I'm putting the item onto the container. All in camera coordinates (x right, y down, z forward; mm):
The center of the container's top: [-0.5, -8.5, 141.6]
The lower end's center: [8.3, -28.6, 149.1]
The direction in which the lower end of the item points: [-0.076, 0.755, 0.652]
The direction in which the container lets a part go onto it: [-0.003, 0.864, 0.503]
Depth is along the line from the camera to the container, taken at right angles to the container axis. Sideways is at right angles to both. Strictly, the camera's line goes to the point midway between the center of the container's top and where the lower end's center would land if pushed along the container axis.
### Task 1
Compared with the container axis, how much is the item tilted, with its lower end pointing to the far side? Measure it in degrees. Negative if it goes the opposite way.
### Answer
10
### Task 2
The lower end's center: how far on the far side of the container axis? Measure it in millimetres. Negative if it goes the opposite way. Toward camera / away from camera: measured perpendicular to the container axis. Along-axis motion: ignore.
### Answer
16.8
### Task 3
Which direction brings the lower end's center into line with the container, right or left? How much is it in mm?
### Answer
8.3 mm left
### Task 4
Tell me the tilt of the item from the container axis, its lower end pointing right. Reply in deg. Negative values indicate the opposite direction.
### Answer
-4
